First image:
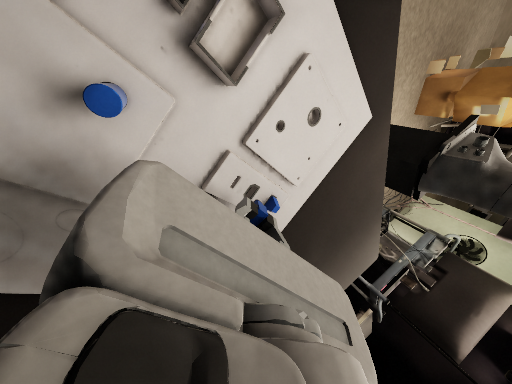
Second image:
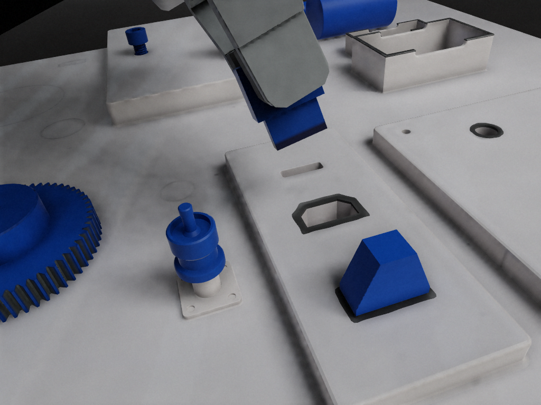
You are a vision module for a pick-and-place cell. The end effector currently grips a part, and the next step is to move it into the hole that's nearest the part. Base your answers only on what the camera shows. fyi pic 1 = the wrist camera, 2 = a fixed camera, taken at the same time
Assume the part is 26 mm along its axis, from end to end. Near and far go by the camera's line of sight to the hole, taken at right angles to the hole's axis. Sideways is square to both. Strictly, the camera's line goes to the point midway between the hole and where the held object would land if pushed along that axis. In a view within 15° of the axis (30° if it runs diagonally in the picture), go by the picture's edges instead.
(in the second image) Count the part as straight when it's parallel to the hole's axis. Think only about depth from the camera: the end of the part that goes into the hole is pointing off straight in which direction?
Toward the camera
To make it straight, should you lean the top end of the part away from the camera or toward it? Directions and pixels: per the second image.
toward
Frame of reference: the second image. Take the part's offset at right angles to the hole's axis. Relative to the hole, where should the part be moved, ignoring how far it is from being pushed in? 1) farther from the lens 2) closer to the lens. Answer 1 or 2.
2
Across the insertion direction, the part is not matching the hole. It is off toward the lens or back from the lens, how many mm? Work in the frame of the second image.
Back from the lens, 4.2 mm.
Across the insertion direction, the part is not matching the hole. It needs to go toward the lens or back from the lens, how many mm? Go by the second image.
Toward the lens, 4.2 mm.
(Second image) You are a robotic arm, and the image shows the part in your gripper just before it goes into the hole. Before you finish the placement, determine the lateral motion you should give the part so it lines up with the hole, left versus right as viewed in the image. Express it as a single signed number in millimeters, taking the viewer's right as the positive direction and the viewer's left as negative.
+8.5 mm
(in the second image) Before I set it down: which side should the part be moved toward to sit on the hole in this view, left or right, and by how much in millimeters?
Right, 8.5 millimeters
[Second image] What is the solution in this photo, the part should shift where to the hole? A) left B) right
B
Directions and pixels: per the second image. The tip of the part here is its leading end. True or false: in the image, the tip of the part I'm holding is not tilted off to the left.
True
